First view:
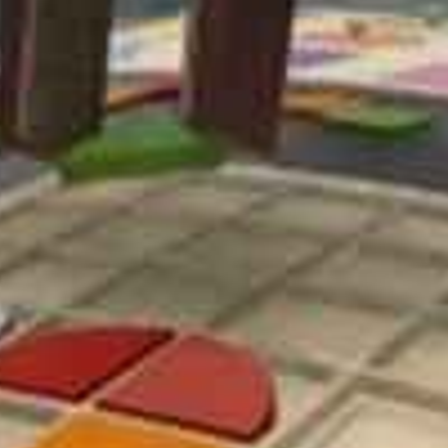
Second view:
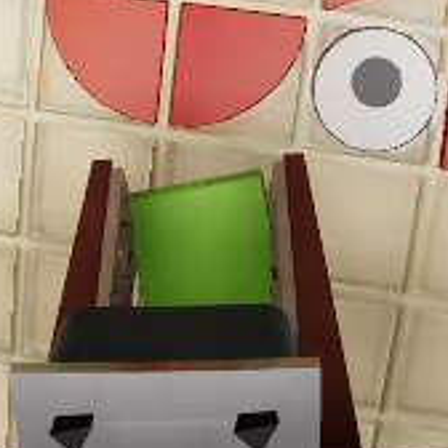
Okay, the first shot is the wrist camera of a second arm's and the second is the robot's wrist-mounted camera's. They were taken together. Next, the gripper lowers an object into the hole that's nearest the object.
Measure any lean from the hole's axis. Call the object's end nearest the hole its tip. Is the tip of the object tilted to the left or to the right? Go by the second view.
The tip is tilted to the left.
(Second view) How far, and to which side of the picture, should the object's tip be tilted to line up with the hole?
4° to the right
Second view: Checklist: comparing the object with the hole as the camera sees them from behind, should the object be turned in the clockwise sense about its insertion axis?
Yes
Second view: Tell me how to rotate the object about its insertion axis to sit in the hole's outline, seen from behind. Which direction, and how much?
Clockwise, 18 degrees
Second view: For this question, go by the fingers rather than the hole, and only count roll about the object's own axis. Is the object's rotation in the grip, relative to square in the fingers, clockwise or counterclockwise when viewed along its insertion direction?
Counterclockwise
